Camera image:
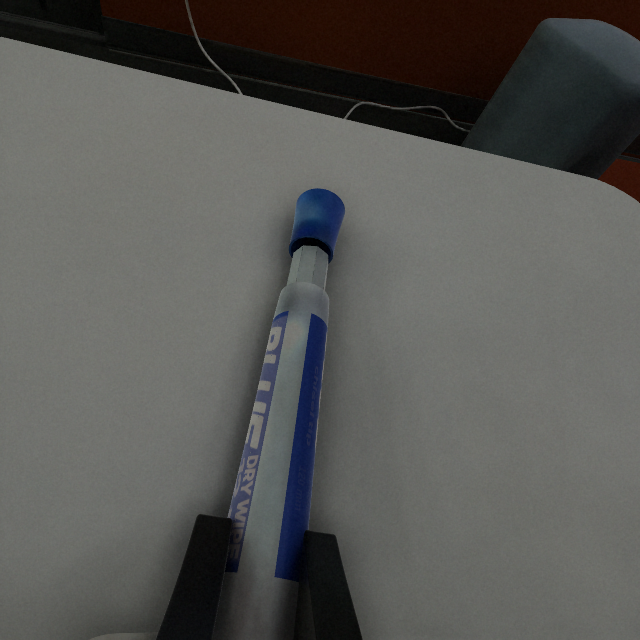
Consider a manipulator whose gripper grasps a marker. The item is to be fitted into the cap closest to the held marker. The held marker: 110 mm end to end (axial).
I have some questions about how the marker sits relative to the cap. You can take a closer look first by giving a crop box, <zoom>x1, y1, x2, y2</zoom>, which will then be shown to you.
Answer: <zoom>210, 190, 370, 350</zoom>
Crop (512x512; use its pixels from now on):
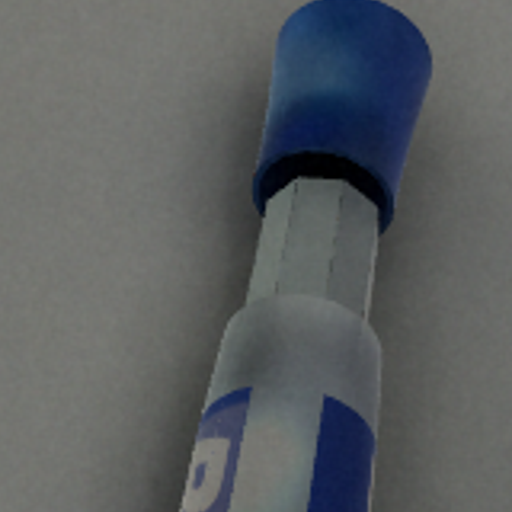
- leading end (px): [323, 221]
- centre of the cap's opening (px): [322, 200]
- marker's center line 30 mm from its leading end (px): [287, 436]
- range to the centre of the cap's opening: 13.9 cm
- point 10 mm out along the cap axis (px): [307, 268]
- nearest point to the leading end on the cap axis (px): [321, 207]
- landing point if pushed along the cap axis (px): [324, 214]

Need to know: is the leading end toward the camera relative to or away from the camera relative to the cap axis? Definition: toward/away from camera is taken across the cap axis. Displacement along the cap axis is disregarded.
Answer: away

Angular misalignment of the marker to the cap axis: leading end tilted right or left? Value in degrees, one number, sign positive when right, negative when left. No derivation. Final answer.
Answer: -2

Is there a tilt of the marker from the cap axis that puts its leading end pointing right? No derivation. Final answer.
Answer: no

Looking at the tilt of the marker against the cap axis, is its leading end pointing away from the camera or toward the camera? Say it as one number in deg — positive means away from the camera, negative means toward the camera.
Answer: 4

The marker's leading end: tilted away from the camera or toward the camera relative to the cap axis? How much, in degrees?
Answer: away, 4 degrees
